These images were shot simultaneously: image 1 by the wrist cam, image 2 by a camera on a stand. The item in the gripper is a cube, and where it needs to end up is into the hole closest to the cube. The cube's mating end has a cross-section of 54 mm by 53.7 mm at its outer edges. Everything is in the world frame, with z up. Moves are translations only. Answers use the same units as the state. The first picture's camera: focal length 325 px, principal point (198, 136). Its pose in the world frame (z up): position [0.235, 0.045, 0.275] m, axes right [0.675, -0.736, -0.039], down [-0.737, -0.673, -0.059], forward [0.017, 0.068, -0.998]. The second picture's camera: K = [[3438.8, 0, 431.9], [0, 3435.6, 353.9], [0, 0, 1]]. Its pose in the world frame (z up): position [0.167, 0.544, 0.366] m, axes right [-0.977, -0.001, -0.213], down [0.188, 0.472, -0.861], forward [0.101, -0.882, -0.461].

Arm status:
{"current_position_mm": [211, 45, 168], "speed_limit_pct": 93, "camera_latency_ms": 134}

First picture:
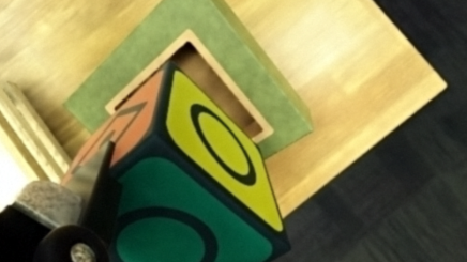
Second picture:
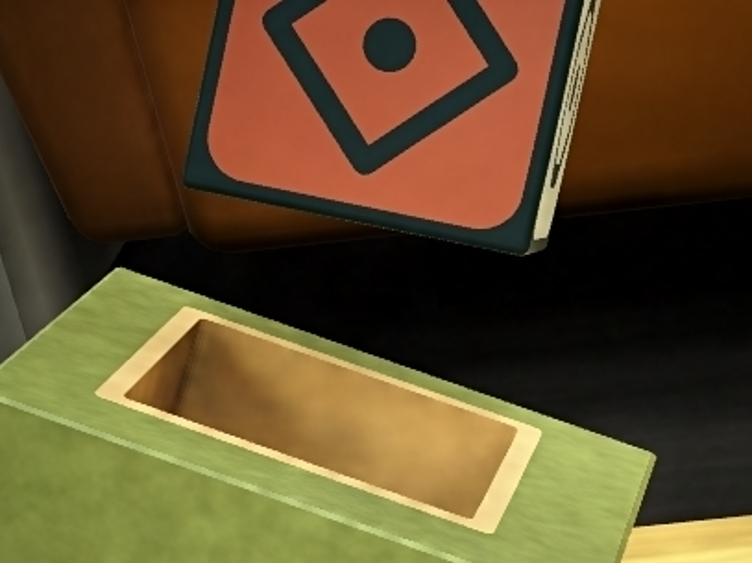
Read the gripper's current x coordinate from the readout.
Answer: 211
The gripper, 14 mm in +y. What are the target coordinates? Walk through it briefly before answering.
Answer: Now at [211, 45, 168]
Move by [0, 14, 0]
x: 211 + 0 = 211
y: 45 + 14 = 59
z: 168 + 0 = 168
Answer: [211, 59, 168]
